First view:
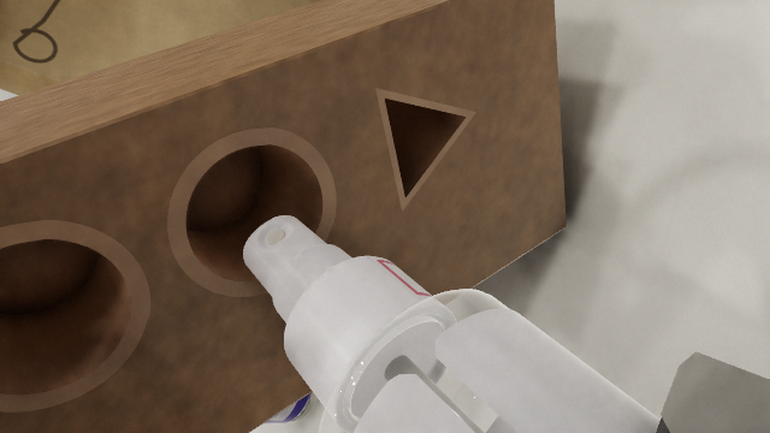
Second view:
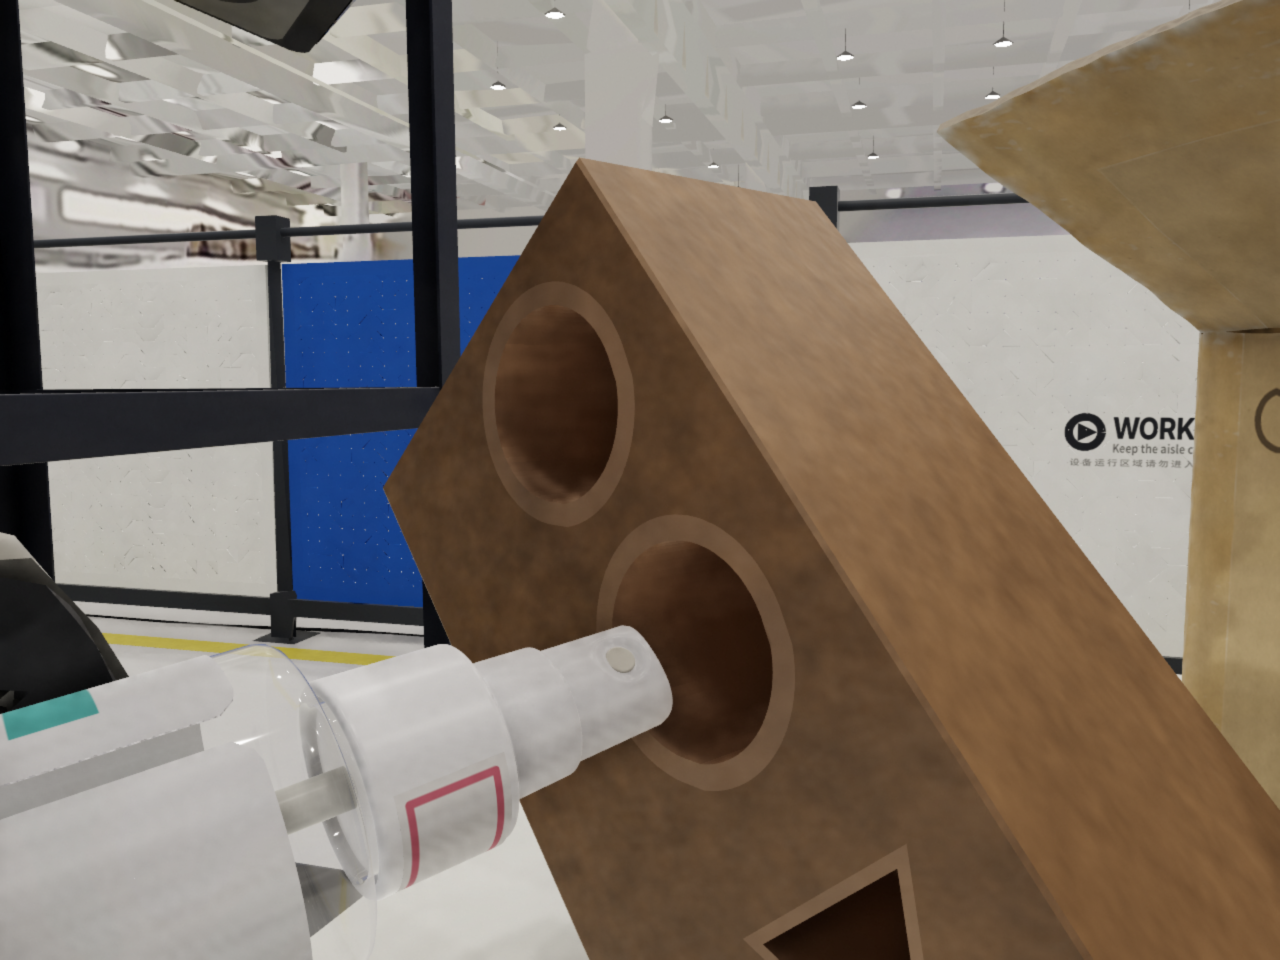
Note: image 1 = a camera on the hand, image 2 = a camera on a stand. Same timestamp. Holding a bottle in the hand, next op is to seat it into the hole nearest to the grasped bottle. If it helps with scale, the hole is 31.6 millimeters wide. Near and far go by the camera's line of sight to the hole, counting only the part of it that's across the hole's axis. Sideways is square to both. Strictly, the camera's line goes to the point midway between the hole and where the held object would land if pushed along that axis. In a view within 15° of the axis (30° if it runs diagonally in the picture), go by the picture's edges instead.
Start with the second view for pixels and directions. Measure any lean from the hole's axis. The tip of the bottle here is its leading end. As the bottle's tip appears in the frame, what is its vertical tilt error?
Tip tilted up

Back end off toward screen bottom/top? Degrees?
Toward screen bottom, 5.3°

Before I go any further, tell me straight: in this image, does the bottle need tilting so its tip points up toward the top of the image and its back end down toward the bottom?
No

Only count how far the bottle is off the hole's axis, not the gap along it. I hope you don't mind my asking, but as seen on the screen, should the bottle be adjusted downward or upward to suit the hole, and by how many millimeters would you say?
Upward, 1.4 mm

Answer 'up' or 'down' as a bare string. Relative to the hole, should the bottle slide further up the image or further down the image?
up

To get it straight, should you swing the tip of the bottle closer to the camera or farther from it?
farther

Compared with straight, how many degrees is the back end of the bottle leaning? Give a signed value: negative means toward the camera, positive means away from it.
+10.4°

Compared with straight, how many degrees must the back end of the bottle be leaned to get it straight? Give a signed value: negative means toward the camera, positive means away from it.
-10.4°

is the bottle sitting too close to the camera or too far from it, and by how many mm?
too far from the camera, 5.1 mm

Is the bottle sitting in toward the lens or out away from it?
out

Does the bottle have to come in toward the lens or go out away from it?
in
